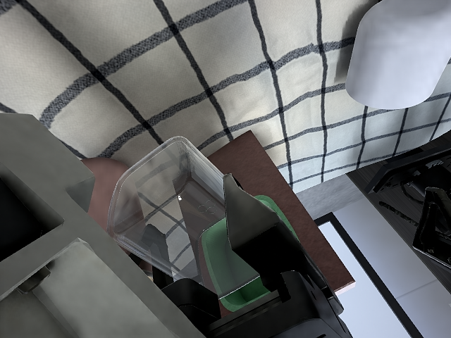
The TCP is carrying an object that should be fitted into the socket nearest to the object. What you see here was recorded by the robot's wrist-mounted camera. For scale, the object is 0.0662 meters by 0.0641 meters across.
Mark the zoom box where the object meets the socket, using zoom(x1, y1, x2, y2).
zoom(100, 108, 330, 338)
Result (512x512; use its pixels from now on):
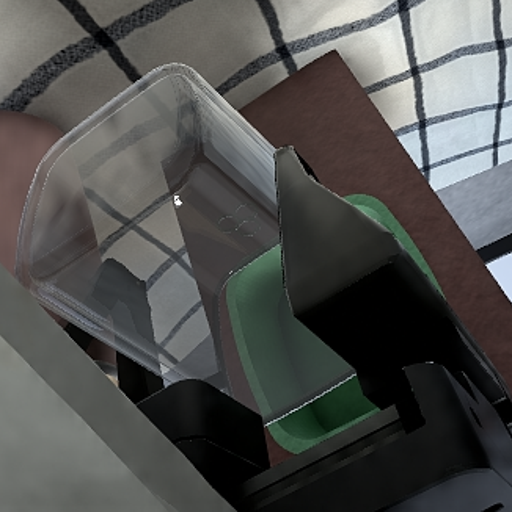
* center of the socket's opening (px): (330, 312)
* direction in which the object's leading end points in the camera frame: [0.54, 0.61, 0.59]
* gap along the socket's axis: 9.6 mm
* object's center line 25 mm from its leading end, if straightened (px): (260, 294)
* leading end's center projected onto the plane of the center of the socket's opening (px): (304, 314)
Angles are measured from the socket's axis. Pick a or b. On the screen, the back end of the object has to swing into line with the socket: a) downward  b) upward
a
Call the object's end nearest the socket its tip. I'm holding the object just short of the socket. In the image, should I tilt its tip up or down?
Up
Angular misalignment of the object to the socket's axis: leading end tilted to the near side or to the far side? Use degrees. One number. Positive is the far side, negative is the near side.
-13
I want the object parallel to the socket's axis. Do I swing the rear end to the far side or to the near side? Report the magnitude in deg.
near side, 13°
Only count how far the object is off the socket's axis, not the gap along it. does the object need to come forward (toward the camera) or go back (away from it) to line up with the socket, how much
forward, 8.9 mm
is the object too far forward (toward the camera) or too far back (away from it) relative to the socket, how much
too far back, 8.9 mm
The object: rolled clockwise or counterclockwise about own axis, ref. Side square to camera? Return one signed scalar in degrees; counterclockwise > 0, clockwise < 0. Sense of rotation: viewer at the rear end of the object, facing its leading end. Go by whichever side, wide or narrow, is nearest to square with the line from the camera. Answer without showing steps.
-29
